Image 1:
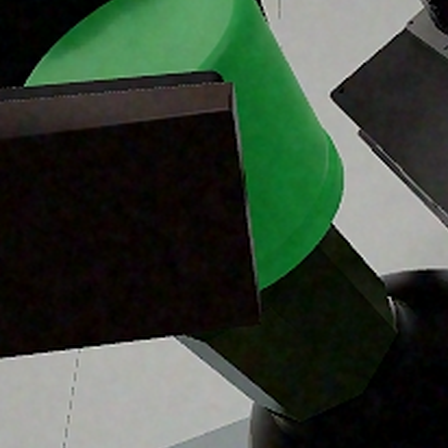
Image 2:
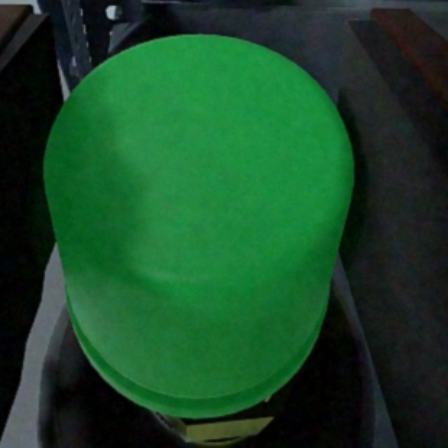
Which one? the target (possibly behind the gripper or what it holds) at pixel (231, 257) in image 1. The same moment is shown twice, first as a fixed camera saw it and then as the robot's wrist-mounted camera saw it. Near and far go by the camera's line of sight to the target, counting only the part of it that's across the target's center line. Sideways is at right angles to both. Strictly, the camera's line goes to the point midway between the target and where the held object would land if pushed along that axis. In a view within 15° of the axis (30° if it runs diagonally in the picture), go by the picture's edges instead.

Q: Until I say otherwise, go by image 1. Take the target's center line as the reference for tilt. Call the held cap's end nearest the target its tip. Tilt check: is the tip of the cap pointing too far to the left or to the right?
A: left
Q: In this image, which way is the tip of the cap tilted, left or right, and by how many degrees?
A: Left, 9 degrees
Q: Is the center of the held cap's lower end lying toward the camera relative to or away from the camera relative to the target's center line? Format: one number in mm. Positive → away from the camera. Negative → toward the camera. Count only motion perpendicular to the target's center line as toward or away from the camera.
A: 1.0
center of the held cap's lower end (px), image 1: (230, 214)
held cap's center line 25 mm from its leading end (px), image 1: (124, 52)
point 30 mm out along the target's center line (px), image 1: (63, 93)
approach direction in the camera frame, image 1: [0.57, 0.51, 0.64]
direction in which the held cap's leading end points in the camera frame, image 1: [0.42, 0.57, 0.70]
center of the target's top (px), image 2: (219, 301)
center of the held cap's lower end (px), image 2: (197, 266)
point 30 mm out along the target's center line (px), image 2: (235, 203)
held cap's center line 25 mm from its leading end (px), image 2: (199, 133)
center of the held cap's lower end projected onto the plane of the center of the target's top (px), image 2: (197, 276)
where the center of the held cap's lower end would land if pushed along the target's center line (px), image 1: (248, 233)
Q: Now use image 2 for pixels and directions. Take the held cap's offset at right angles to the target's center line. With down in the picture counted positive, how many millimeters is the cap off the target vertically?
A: -2.7 mm
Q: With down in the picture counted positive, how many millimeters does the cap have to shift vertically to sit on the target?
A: 2.7 mm
